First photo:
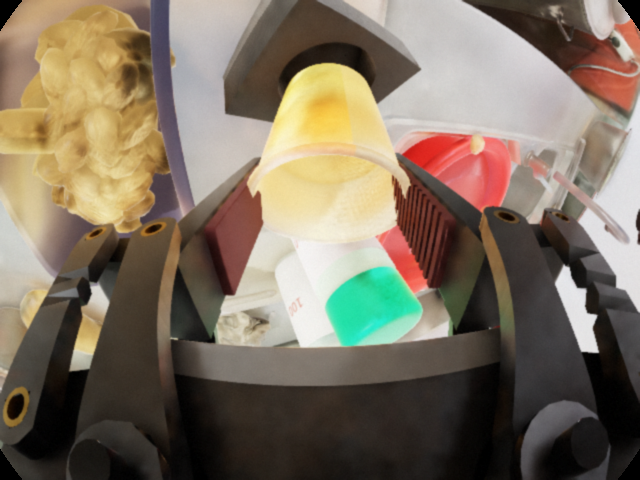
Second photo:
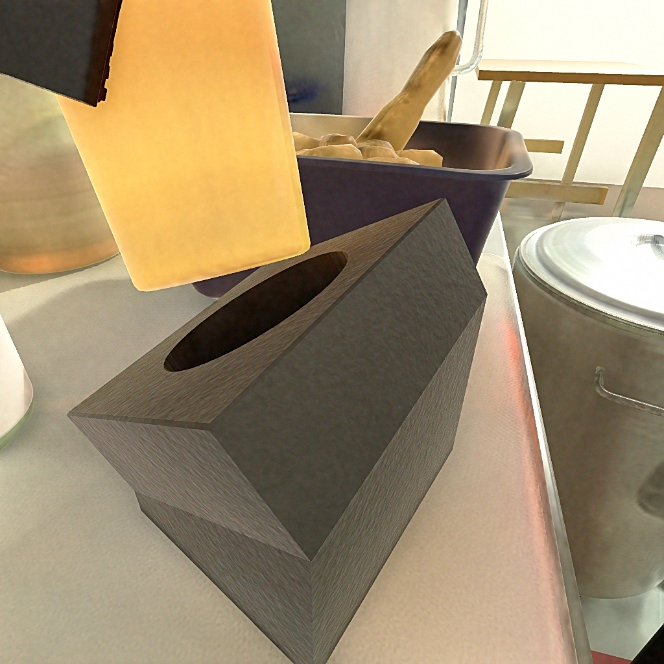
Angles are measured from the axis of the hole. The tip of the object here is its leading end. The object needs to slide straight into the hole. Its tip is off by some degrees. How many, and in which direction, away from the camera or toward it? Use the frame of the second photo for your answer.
9 degrees, toward the camera.
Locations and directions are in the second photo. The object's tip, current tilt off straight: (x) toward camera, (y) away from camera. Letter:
x
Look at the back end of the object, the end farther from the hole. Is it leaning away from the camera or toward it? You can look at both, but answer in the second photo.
Away
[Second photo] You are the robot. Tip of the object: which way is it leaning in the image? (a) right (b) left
b
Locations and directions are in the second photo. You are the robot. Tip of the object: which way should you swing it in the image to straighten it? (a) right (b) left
a
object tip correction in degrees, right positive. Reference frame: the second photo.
17
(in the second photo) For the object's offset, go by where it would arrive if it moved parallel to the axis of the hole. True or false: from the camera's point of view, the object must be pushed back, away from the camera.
False
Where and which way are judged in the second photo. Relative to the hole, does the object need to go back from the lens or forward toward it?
Forward toward the lens, 3 mm.
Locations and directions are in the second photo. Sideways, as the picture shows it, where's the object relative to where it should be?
Too far left
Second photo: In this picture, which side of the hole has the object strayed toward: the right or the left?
It has strayed toward the left.
